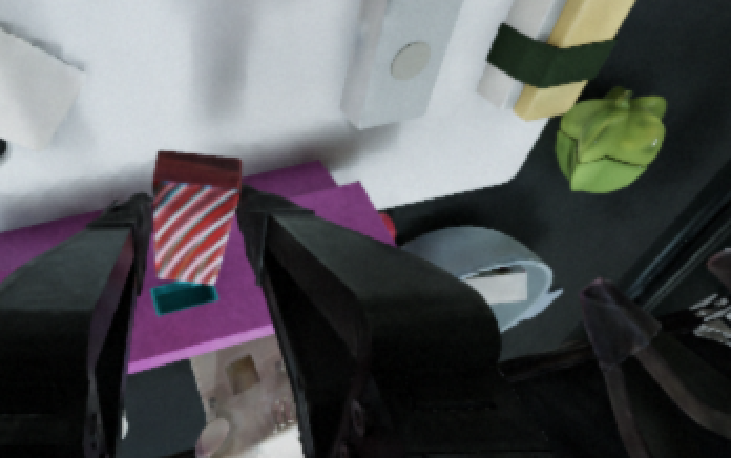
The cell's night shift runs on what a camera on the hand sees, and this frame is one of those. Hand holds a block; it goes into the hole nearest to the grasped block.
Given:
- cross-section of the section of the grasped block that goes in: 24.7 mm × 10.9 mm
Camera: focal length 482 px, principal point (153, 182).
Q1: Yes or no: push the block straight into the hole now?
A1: No. Roll the block 22° counterclockwise, as seen from its rear end. Move the block 5.1 mm towards the camera. Then push it straight in.

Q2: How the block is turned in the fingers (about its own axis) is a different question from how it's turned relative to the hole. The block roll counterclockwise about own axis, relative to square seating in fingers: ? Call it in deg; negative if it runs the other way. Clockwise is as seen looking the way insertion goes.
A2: -9

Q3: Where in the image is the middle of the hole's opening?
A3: (184, 294)

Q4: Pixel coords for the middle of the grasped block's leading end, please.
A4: (186, 269)

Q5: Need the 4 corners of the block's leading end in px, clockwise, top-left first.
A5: (158, 253), (217, 260), (215, 285), (155, 278)

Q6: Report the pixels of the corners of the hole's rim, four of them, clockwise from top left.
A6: (152, 289), (208, 274), (216, 299), (159, 314)

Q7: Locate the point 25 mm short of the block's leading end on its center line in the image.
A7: (189, 244)

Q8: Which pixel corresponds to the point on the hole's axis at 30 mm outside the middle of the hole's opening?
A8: (185, 269)

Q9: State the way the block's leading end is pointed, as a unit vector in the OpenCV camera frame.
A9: [0.01, 0.53, 0.85]

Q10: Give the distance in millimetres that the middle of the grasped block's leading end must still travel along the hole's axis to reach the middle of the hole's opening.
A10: Unclear from this far: probably 9 to 32 mm. A closer look would help.

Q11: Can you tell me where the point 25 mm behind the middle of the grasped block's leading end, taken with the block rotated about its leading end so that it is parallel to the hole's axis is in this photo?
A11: (187, 244)

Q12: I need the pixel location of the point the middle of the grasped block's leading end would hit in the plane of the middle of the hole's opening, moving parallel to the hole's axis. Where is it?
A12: (185, 283)
